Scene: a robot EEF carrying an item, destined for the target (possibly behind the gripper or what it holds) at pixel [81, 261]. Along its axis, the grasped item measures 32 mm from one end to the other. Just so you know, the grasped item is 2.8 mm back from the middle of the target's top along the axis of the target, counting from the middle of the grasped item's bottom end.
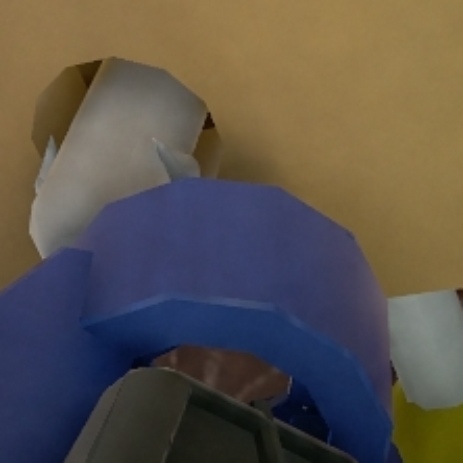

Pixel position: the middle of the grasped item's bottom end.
(217, 310)

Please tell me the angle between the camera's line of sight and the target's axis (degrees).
42

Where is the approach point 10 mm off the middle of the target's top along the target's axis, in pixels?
(39, 358)

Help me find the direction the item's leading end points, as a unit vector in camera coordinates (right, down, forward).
[0.15, -0.52, 0.84]

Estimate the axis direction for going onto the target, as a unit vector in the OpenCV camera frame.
[0.28, -0.54, 0.80]

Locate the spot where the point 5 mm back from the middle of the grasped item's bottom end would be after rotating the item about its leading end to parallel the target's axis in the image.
(202, 361)

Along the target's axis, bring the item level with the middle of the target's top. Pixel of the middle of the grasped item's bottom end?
(225, 282)

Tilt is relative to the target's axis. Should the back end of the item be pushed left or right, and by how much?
Left, 7°

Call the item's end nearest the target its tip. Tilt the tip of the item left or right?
Right

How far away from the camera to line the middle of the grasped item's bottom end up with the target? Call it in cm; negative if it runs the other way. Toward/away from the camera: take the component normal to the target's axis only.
0.3

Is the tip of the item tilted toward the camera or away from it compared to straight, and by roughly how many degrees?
Away from the camera, 4°

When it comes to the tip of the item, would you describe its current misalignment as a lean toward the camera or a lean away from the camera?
Away

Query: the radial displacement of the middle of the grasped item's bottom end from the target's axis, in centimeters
1.0
